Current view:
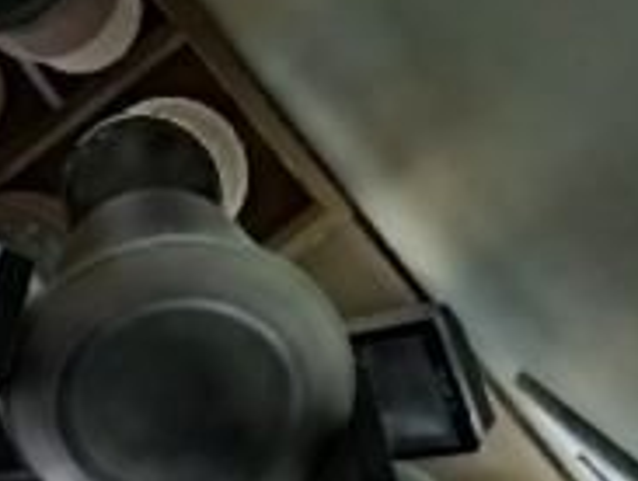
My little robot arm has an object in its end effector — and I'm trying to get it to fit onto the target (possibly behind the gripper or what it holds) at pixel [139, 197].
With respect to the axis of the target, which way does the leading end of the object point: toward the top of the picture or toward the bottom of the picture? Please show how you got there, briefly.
Leading end at [157, 282]
50 mm back along its center line: [175, 379]
If it were straight, that would be at [138, 323]
The difference has a component of 57.0 px toward the bottom of the picture
At about 5.05 px/mm, that's 57.0 / 5.05 = 11.3 mm
Its back end leans asin(11.3 / 50) = 13° that way, so its leading end points toward the top of the picture
So: Up
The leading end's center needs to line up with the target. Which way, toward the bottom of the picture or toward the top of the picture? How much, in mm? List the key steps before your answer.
Leading end at [157, 282], target at [139, 197]
Gap along the axis ≈ 33.6 mm
Pushed straight on, it lands at [166, 263]
Its miss has a component of 66.3 px toward the bottom of the picture
Scale that way ≈ 3.6 px/mm
Offset = 66.3 / 3.6 = 18.4 mm
So: 18.4 mm up
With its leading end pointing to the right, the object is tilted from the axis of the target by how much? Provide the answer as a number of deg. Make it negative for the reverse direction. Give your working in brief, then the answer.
Leading end at [157, 282]
50 mm back along its center line: [175, 379]
If it were straight, that would be at [138, 323]
The difference has a component of 36.2 px to the right
At about 5.3 px/mm, that's 36.2 / 5.3 = 6.8 mm
Its back end leans asin(6.8 / 50) = 8° that way, so its leading end points to the left
So: -8
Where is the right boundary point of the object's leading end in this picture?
[257, 278]
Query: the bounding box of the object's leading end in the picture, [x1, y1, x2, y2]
[58, 188, 256, 369]
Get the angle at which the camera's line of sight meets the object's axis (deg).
22
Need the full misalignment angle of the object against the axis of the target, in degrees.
15
